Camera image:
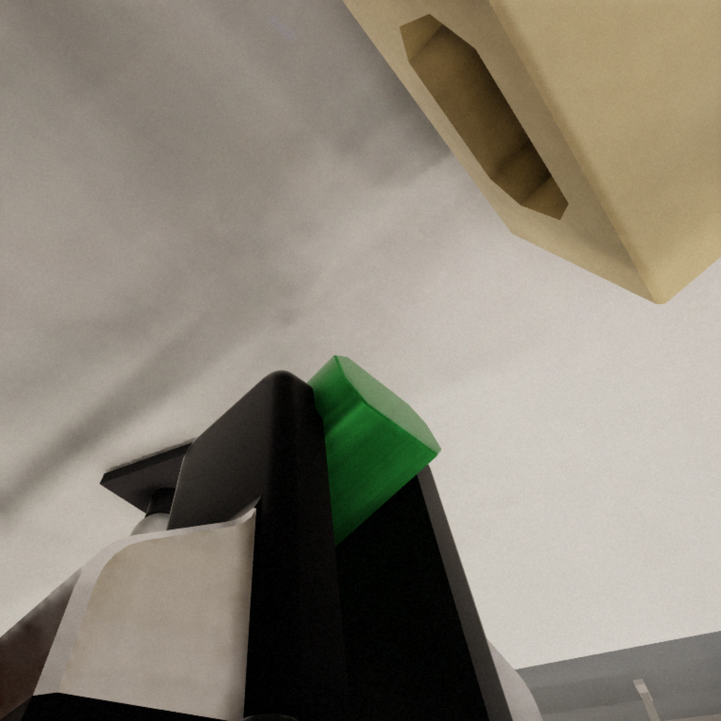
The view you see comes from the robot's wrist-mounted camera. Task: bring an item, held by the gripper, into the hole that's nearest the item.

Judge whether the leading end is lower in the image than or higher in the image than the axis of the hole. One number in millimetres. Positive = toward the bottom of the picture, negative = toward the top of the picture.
+15
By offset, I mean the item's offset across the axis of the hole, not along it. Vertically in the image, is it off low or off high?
Low
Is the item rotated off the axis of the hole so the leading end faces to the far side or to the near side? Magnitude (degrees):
0°
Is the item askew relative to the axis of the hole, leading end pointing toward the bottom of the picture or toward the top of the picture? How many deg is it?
up, 1°
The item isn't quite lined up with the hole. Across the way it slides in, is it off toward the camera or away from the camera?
away
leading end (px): (391, 403)
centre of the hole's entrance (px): (484, 129)
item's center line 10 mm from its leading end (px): (341, 451)
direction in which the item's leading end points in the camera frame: [0.69, -0.69, -0.20]
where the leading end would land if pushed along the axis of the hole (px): (560, 247)
